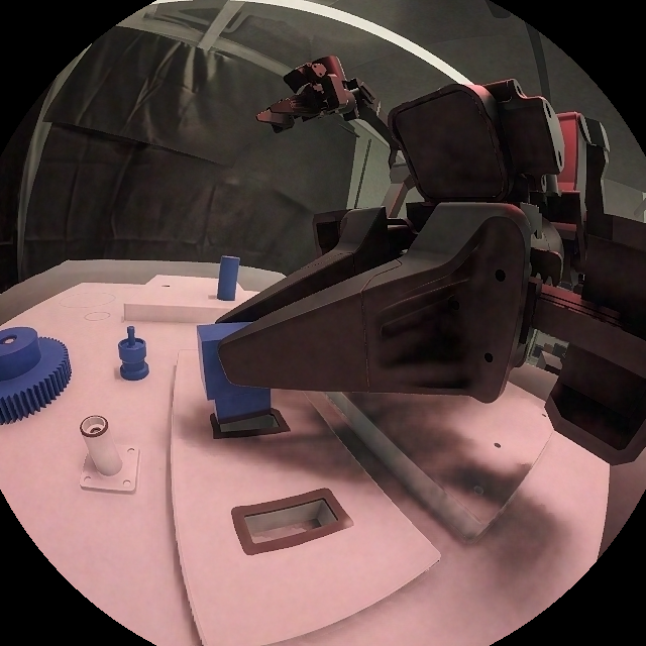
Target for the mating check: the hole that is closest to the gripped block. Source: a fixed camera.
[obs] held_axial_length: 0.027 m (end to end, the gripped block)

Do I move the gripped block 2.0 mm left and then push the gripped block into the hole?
No. That move goes the wrong way. Swing the gripped block's rear end 5 degrees right, pivoting on its lower end. Shift the gripped block 2.0 mm right. Then push it straight in.
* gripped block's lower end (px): (241, 411)
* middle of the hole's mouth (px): (247, 419)
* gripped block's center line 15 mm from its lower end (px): (238, 369)
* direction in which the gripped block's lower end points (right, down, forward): [-0.09, 0.95, 0.29]
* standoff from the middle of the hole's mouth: 3.2 mm
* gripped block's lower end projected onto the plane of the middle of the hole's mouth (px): (241, 419)
